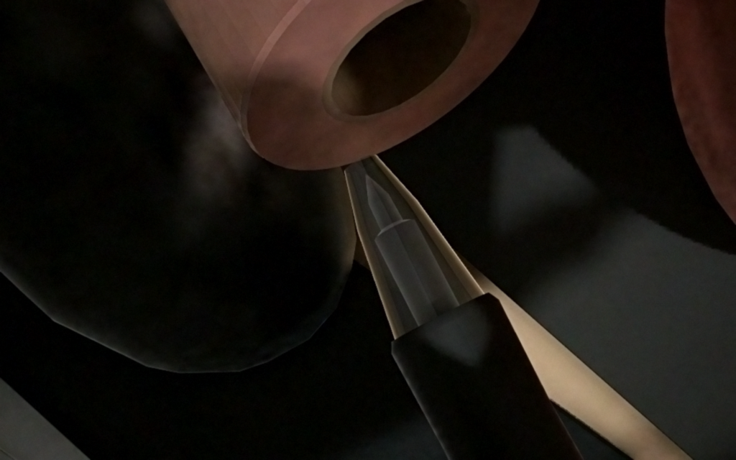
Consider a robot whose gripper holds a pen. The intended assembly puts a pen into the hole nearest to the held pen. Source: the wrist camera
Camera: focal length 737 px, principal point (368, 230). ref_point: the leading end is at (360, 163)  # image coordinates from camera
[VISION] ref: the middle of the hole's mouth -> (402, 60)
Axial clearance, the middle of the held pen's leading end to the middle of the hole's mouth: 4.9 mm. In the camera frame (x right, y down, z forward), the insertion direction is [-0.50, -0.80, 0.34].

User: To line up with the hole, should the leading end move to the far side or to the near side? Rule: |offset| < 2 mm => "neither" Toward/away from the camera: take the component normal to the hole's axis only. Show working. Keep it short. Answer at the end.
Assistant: Leading end at (360, 163), hole at (402, 60)
Gap along the axis ≈ 4.9 mm
Pushed straight in, it lands at (336, 127)
Its miss has a component of 16.5 px to the far side
Scale that way ≈ 4.86 px/mm
Offset = 16.5 / 4.86 = 3.4 mm
Answer: near side
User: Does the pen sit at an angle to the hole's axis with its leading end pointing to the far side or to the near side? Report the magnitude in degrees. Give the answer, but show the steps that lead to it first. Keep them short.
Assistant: If it were straight, the pen would be seen about 66° from end-on
It's seen about 75° from end-on
Its back end leans 75 - 66 = 9° to the far side, so its leading end points to the near side
Answer: near side, 9°
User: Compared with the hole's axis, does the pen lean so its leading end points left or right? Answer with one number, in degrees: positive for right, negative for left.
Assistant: 6
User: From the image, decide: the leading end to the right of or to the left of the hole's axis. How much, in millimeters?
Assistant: left, 9.0 mm
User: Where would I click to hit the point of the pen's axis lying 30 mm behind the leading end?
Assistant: (505, 445)
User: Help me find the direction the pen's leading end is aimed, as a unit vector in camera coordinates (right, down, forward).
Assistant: [-0.44, -0.88, 0.18]
